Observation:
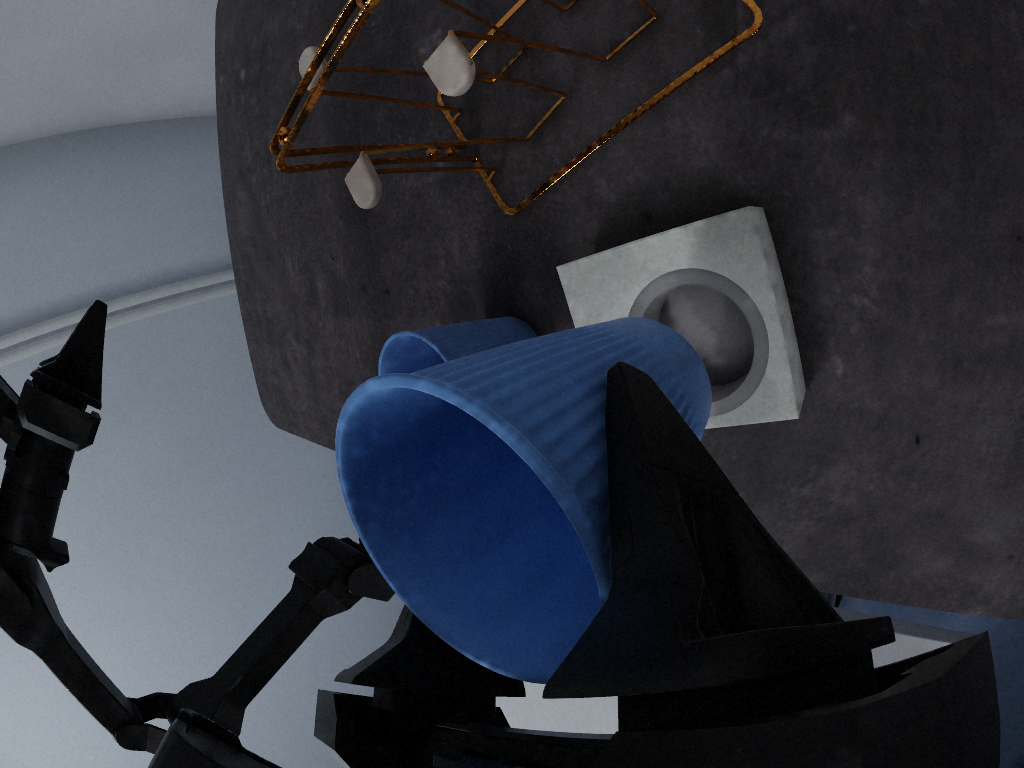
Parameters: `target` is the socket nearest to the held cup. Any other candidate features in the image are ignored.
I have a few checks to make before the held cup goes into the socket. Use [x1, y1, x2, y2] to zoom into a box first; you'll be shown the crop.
[420, 130, 910, 620]
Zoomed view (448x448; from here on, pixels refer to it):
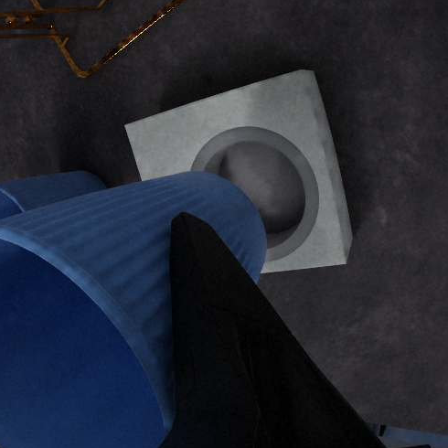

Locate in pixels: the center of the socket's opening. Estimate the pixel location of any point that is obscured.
(250, 196)

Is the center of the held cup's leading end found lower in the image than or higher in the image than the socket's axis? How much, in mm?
Higher, 5.0 mm

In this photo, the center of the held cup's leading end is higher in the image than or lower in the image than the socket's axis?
Higher

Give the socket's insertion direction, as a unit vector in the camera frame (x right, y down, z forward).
[0.60, -0.31, 0.73]

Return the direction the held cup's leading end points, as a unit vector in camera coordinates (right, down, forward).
[0.60, -0.33, 0.72]

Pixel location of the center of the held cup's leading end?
(202, 237)

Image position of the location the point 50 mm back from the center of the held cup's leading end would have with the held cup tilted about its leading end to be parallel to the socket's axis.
(143, 284)

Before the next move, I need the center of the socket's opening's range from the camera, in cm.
27.3 cm

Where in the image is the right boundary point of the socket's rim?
(304, 209)

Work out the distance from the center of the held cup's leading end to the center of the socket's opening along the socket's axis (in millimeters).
87.1 mm

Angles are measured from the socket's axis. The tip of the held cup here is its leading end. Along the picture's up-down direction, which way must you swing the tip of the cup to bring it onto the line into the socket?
Downward

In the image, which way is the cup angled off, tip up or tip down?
Tip up
